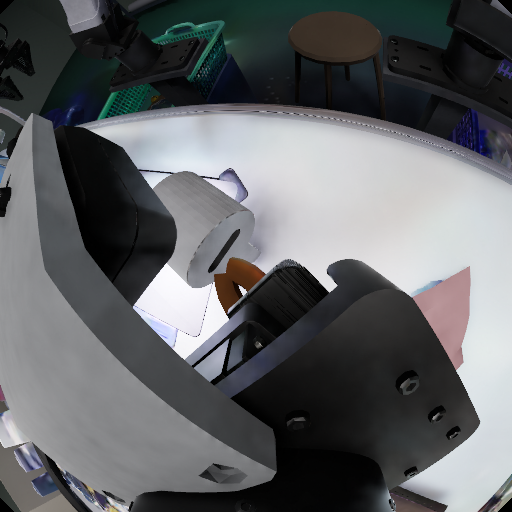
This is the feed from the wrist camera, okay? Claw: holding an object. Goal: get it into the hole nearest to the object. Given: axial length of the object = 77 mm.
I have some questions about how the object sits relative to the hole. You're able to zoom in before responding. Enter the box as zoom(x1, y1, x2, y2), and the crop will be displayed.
zoom(140, 200, 270, 330)
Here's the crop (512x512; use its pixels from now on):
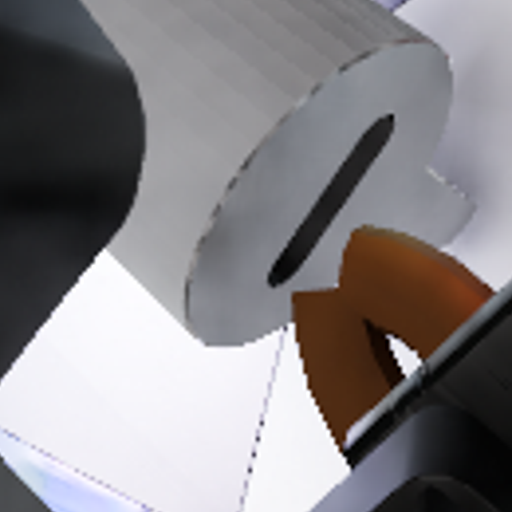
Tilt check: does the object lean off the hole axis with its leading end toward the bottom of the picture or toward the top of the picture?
up
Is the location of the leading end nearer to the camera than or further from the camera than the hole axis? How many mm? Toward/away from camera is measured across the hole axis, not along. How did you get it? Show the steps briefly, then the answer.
Leading end at (329, 260), hole at (330, 203)
Gap along the axis ≈ 12.4 mm
Pushed straight in, it lands at (273, 212)
Its miss has a component of 37.8 px nearer to the camera
Scale that way ≈ 2.43 px/mm
Offset = 37.8 / 2.43 = 15.6 mm
Answer: 15.6 mm nearer
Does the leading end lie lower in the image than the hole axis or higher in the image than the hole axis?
lower
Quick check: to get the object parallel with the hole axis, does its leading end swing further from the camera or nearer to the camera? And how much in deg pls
3 degrees nearer
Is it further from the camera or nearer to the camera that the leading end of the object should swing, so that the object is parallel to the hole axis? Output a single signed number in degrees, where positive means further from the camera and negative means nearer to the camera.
-3
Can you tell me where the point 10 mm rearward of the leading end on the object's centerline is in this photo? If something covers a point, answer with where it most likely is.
(367, 309)
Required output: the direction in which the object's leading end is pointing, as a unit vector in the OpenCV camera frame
[-0.61, -0.72, 0.33]
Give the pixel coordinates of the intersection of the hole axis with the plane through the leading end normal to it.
(383, 246)
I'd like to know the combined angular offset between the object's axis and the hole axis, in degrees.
12
